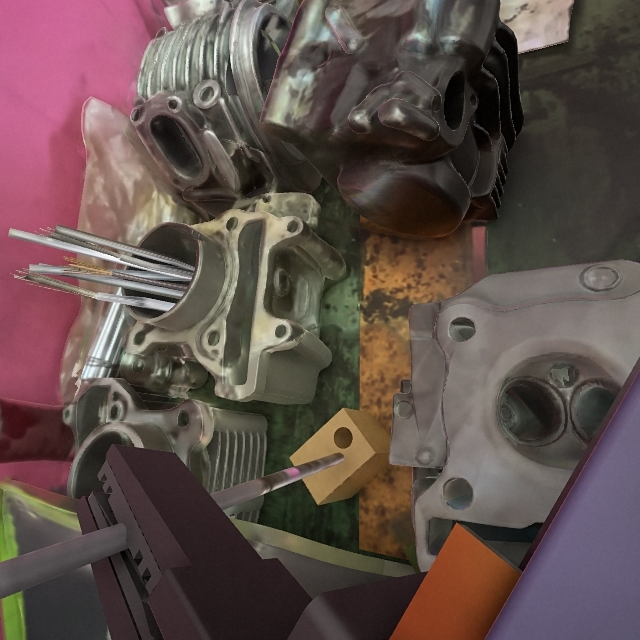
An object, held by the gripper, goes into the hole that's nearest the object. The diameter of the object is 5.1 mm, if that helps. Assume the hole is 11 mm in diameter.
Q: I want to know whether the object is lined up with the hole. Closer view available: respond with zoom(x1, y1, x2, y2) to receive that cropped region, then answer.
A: zoom(270, 410, 380, 520)
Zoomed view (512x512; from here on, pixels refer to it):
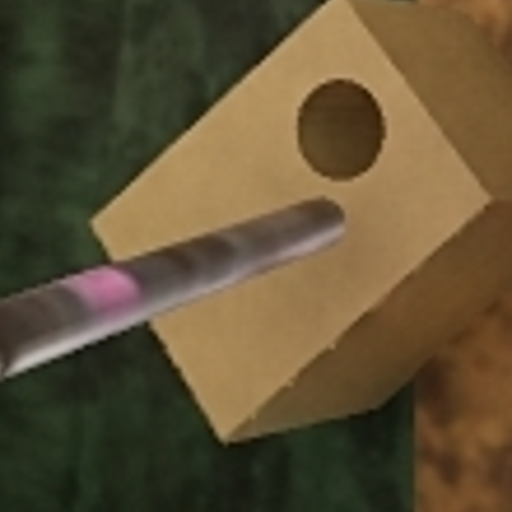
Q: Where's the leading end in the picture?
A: (325, 221)
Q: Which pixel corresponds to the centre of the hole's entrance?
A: (339, 129)
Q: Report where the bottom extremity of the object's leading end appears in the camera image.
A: (326, 246)
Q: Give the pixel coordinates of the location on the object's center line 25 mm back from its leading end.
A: (246, 250)
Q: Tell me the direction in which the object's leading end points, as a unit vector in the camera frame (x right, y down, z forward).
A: [0.34, 0.19, 0.92]
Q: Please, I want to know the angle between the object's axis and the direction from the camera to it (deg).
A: 18
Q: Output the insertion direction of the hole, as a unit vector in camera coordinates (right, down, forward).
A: [0.47, 0.26, 0.84]
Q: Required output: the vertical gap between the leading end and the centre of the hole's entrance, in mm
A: 12.9
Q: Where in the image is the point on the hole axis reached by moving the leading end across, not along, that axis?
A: (288, 126)
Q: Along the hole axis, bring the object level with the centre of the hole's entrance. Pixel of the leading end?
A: (376, 219)
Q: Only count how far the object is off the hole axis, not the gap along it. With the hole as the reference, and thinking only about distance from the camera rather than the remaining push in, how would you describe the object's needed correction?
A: Further from the camera
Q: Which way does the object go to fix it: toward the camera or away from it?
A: Away from the camera, 4.4 mm.
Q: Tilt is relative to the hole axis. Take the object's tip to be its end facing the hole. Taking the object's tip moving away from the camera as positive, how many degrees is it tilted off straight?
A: 8°
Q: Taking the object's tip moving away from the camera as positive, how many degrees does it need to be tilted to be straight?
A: -8°
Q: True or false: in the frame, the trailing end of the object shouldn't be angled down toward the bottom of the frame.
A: True
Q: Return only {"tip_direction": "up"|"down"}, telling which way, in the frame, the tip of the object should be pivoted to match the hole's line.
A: {"tip_direction": "down"}
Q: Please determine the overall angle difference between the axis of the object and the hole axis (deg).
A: 10
